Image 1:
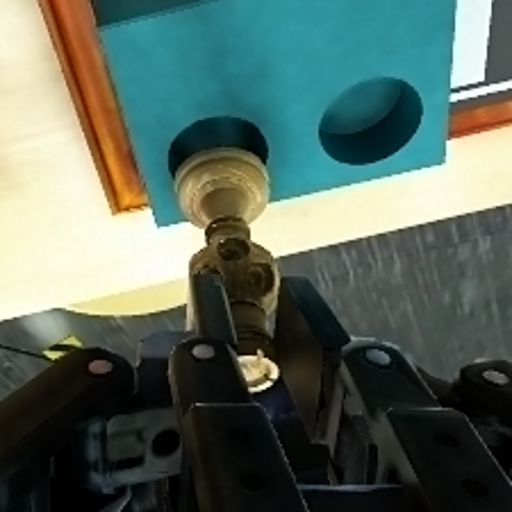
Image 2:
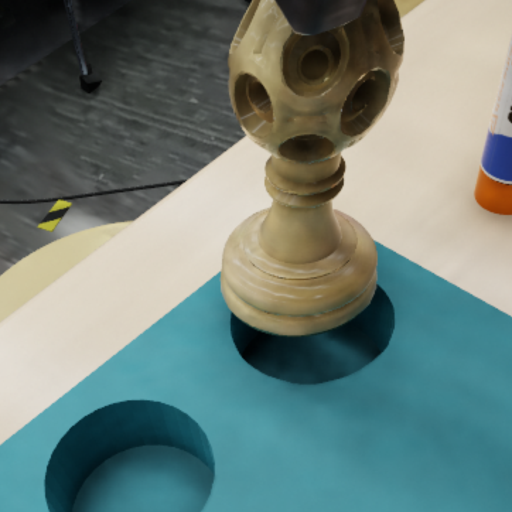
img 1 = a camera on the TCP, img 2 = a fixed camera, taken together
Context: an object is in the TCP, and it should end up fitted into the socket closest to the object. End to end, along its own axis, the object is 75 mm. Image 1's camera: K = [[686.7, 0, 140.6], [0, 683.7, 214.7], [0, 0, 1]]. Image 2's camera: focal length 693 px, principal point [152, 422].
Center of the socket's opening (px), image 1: [217, 158]
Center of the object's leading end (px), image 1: [220, 182]
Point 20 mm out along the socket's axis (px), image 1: [227, 197]
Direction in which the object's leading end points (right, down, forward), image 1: [0.00, -0.66, 0.75]
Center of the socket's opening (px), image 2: [310, 318]
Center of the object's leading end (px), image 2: [296, 282]
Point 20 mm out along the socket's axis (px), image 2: [310, 246]
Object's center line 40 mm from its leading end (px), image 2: [308, 92]
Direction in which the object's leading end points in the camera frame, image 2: [0.12, 0.57, 0.81]
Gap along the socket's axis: 6.9 mm
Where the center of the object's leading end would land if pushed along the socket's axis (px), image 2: [296, 305]
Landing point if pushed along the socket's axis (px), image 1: [217, 169]
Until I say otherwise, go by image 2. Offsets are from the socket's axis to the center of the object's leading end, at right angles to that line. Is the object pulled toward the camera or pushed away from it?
pushed
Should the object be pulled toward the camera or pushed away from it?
pulled
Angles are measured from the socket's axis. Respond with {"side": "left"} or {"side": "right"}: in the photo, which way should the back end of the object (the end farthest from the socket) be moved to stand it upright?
{"side": "left"}
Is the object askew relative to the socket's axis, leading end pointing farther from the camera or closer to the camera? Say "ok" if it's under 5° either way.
ok
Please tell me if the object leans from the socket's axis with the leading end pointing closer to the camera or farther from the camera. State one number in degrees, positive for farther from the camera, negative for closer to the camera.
-3
